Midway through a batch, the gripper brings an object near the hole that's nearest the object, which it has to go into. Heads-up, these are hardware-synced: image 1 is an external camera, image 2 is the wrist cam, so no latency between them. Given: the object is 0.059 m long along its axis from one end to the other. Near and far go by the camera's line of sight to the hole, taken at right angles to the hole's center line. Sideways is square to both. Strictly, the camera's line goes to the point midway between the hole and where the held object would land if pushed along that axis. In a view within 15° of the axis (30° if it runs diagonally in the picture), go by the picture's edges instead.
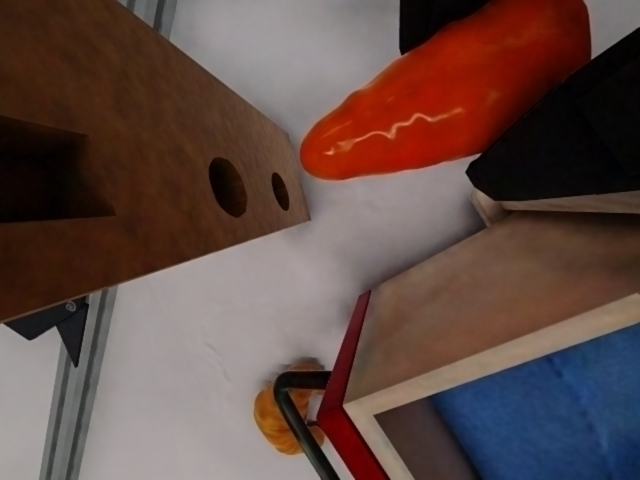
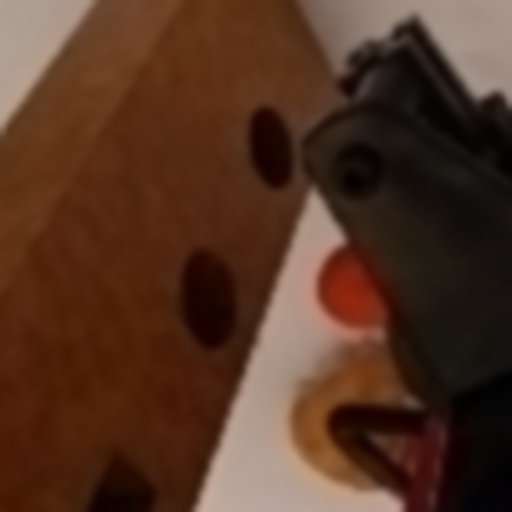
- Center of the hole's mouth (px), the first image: [229, 187]
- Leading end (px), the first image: [301, 163]
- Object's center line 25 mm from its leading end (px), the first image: [392, 125]
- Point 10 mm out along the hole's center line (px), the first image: [258, 177]
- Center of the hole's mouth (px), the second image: [209, 298]
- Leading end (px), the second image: [321, 299]
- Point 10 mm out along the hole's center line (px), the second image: [255, 290]
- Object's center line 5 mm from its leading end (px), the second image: [345, 291]
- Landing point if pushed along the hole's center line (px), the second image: [204, 317]
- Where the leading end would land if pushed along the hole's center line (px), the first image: [222, 189]
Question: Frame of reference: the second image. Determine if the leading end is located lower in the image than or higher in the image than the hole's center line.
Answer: Lower
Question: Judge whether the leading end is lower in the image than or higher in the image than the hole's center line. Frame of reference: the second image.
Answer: Lower
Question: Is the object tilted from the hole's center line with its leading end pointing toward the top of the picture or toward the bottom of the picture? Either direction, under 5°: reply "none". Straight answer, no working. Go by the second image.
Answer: Down
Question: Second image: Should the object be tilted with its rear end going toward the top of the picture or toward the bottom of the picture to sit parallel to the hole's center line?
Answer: Down
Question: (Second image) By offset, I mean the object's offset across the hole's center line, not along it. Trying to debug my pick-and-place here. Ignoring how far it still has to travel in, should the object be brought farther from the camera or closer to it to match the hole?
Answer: Farther
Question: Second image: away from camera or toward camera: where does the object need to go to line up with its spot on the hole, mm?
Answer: away from camera, 2.3 mm
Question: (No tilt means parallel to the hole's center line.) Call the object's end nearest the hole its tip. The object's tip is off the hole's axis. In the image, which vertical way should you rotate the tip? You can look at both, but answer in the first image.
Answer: Up
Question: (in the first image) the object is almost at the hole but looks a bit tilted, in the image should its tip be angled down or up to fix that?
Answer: its tip should be angled up.
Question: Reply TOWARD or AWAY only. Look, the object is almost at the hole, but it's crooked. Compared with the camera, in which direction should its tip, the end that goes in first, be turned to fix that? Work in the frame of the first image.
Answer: AWAY
